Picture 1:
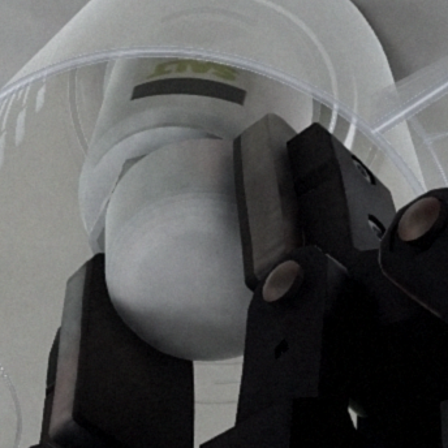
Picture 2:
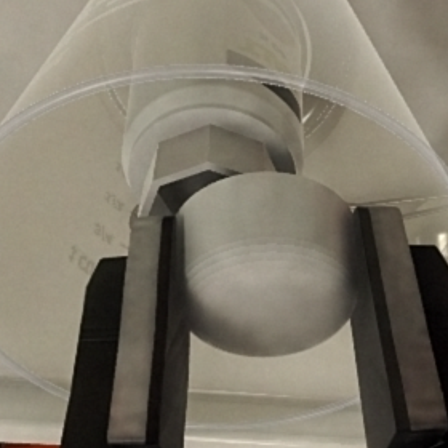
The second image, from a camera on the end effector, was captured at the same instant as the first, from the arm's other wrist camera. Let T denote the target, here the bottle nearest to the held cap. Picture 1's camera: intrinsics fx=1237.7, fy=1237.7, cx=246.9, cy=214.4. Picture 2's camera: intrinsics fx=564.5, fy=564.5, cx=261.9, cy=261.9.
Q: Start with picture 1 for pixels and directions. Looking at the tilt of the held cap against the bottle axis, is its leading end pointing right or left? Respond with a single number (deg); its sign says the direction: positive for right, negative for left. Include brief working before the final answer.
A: Leading end at (210, 233)
10 mm back along its center line: (206, 268)
If it were straight, that would be at (203, 265)
The difference has a component of 4.0 px right
At about 6.86 px/mm, that's 4.0 / 6.86 = 0.6 mm
Its rear end leans asin(0.6 / 10) = 3° that way, so its leading end points left
Answer: -3

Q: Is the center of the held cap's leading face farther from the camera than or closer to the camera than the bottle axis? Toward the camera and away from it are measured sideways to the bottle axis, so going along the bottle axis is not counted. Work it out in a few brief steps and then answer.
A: Picture 1: leading end at (210, 233), bottle at (169, 249)
Picture 2: leading end at (263, 242), bottle at (211, 222)
Let g be the gap along the axis, d the offset away from picture 1's camera, and s the offset to the right in picture 1
s ≈ 5.6 mm
In picture 1 it looks -4.0 mm out along the axis: 0.5 g + 0.87 d - 0.02 s = -4.0
In picture 2 it looks 9.3 mm across the axis (right is positive): -0.75 d + 0.66 s = 9.3
Solving: g = 5.2 mm, d = -7.5 mm
Answer: Closer

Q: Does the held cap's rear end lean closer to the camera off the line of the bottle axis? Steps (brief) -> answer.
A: If it were straight, the held cap would be seen about 29° from end-on
It's seen about 31° from end-on
Its rear end leans 31 - 29 = 2° farther from the camera, so its leading end points closer to the camera
Answer: No

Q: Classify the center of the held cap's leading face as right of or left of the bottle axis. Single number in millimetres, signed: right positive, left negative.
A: 5.6

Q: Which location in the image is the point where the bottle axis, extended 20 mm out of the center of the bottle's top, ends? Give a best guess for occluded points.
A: (150, 315)

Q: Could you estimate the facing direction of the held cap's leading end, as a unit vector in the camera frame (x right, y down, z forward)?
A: [0.03, -0.50, 0.87]

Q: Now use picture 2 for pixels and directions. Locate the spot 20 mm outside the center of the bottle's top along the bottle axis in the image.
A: (206, 310)

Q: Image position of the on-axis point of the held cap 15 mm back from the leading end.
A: (267, 314)

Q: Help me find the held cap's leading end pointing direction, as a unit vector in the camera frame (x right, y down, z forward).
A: [-0.04, -0.77, 0.64]

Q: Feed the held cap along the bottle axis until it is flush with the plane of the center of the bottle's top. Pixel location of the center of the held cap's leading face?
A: (262, 222)

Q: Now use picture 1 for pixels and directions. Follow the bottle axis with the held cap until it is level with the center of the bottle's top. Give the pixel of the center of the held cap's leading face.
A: (213, 217)
